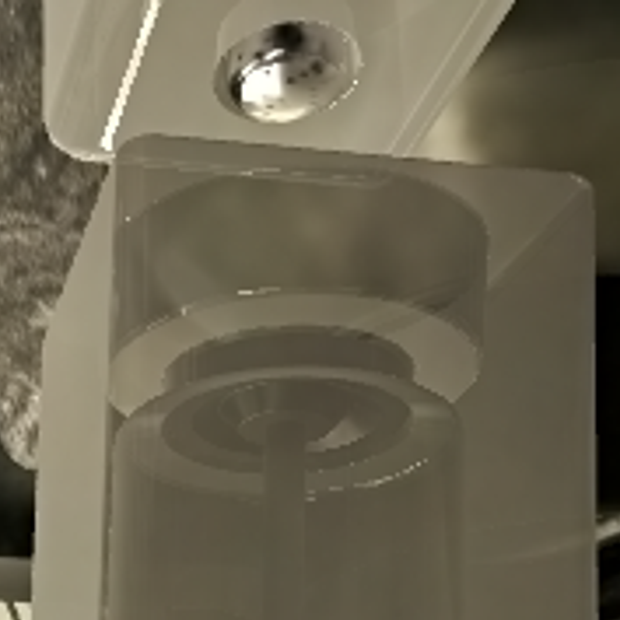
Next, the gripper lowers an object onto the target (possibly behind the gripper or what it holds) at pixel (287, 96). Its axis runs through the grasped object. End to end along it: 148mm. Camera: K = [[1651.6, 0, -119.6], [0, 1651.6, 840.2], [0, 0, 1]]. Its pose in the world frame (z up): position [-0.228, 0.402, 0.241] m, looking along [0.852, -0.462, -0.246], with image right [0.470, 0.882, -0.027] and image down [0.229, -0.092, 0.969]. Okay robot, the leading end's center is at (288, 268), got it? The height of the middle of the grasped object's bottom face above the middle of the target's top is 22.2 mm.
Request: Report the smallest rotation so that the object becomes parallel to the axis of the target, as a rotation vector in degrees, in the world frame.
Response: [-4, -4, 0]
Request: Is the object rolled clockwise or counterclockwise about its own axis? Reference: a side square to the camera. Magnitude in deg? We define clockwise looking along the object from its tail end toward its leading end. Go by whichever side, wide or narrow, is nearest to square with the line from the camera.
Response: clockwise, 17 degrees
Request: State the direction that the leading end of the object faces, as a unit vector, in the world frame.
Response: [-0.08, 0.07, -0.99]
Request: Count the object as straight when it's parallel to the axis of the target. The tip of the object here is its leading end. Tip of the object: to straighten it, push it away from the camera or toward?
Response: Away
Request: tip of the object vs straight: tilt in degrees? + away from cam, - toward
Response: -5°
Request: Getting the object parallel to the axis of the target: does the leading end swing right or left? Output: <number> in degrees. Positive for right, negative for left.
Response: -3
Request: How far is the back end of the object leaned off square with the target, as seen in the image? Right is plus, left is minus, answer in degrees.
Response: -3°
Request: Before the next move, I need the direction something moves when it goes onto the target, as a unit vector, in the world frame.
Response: [0.00, 0.00, -1.00]
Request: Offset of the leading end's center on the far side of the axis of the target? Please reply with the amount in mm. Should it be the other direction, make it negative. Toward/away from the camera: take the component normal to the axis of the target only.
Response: -1
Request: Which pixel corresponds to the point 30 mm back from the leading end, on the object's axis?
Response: (283, 533)
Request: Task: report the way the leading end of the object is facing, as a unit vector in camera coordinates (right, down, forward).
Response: [0.05, -0.99, 0.15]
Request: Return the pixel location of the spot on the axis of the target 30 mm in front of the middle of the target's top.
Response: (296, 335)
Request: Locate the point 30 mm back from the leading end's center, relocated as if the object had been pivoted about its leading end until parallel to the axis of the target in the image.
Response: (298, 522)
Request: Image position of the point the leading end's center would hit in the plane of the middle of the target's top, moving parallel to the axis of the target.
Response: (281, 93)
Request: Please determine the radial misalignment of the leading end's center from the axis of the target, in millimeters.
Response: 1 mm
